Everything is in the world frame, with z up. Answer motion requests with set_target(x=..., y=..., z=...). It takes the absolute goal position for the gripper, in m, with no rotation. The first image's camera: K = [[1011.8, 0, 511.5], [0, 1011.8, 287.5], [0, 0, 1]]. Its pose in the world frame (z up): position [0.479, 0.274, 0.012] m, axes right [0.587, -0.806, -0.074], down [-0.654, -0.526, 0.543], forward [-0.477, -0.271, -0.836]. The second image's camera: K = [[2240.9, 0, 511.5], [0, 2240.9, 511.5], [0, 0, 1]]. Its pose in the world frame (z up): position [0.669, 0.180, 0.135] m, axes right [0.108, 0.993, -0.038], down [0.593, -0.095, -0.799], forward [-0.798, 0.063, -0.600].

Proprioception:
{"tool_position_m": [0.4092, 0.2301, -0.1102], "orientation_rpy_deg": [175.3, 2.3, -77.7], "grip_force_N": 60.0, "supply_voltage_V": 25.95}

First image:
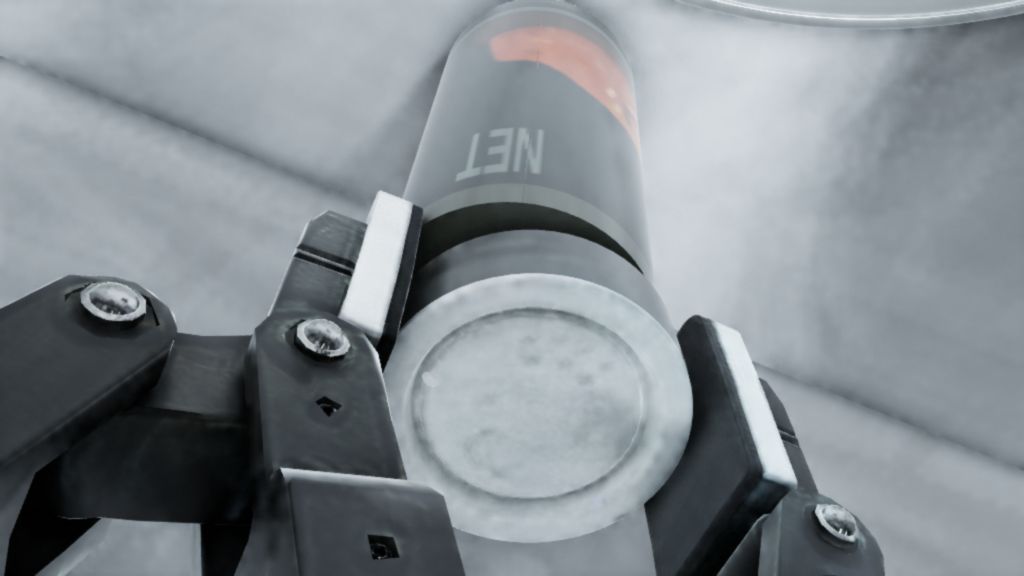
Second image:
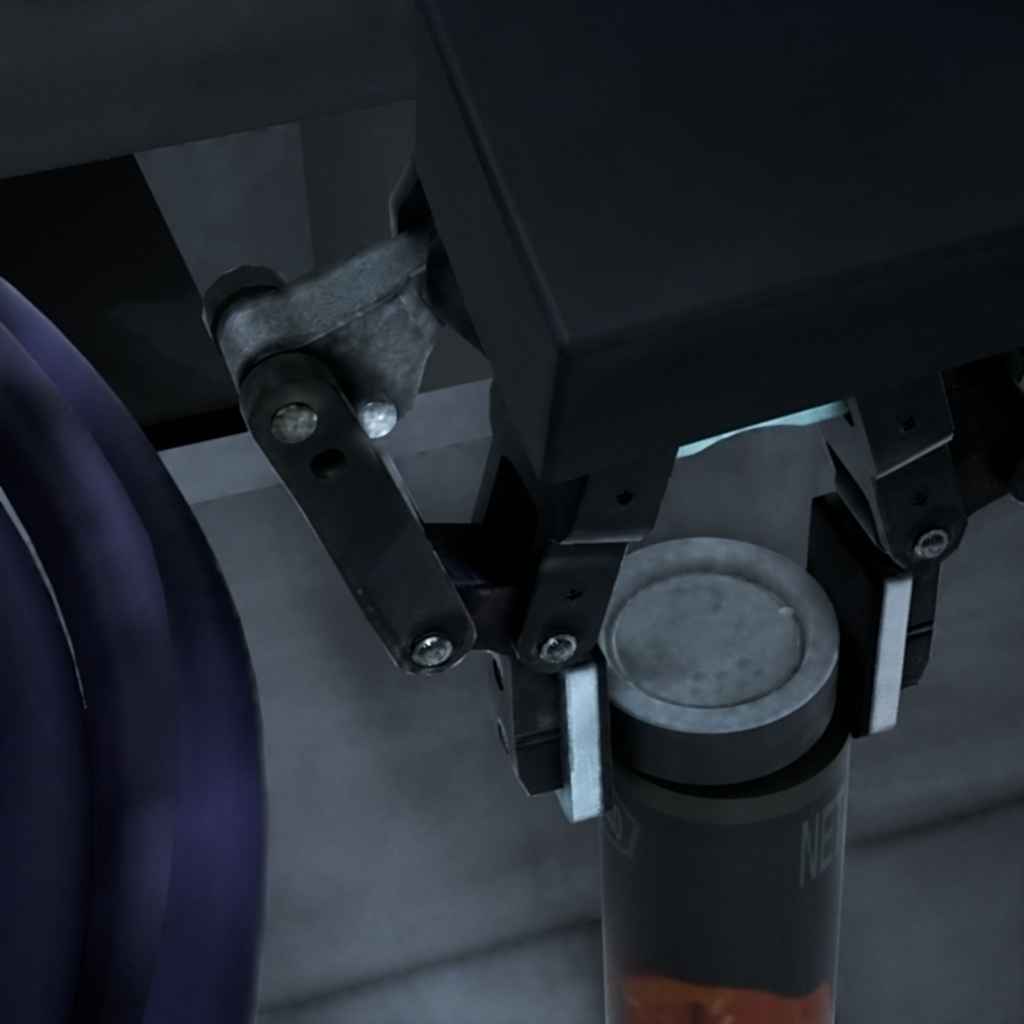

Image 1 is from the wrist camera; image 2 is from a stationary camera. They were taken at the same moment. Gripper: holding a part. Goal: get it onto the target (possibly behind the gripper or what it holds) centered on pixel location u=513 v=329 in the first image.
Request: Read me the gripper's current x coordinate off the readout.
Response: 0.4092 m
